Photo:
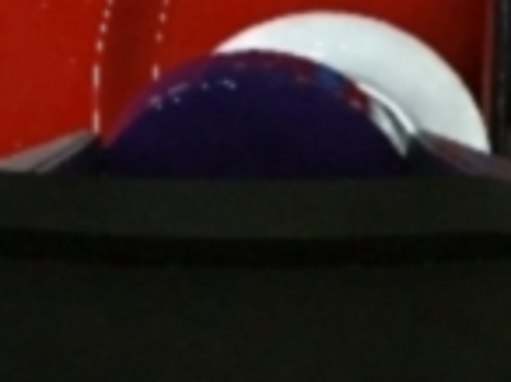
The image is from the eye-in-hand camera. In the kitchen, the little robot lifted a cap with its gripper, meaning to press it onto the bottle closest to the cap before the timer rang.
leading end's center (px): (252, 193)
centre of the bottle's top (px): (316, 183)
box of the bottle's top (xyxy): [197, 67, 438, 298]
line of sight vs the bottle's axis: 5°
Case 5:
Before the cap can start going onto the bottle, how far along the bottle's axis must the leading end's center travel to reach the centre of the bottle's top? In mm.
Unclear when looking along the axis: roughly 0 to 18 mm. A look from the side would help.
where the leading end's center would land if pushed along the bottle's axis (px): (259, 187)
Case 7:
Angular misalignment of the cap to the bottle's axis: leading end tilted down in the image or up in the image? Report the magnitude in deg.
Unclear from this view: probably between 35° up and 1° down. I'd look again from closer, or from another side.
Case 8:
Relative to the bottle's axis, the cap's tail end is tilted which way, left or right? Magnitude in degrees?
Unclear from this view: somewhere between 1° left and 35° right. A closer look or another angle would help.
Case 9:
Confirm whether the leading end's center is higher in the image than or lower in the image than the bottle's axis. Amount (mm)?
lower, 0.5 mm
